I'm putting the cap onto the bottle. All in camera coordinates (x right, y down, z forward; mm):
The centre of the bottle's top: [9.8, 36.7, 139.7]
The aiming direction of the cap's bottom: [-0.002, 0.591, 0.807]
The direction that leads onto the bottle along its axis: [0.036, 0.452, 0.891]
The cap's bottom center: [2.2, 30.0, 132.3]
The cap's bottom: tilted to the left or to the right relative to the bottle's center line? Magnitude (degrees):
2.1 degrees left
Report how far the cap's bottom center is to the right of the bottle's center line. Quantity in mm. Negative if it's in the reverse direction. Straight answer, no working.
-7.2
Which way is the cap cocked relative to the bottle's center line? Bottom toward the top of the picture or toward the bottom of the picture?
Down
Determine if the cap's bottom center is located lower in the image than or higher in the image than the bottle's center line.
Higher
